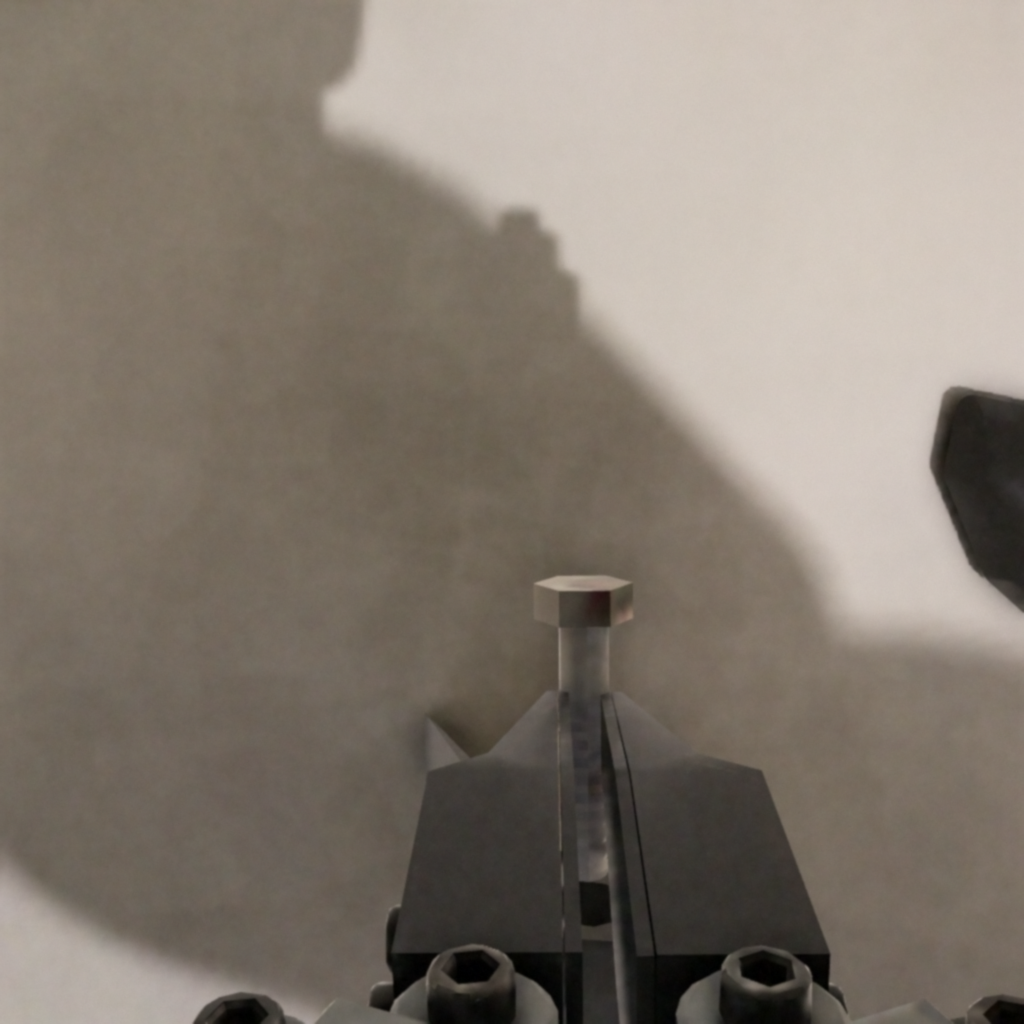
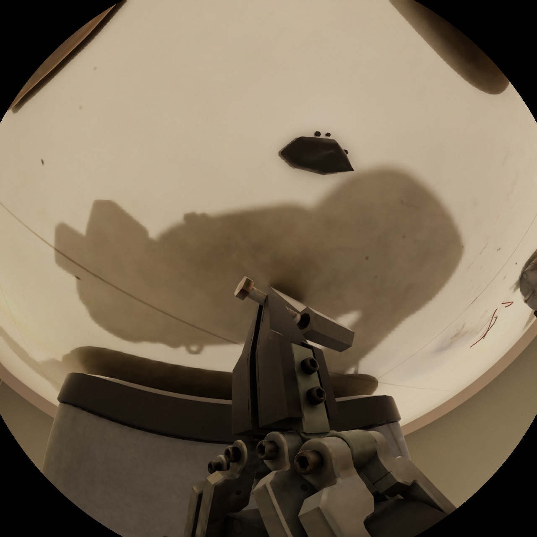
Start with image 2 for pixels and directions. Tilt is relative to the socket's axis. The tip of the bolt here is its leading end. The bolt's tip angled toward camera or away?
toward
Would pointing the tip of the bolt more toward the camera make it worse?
Yes
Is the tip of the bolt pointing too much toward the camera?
Yes
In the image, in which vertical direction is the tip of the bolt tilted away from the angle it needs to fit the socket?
Down
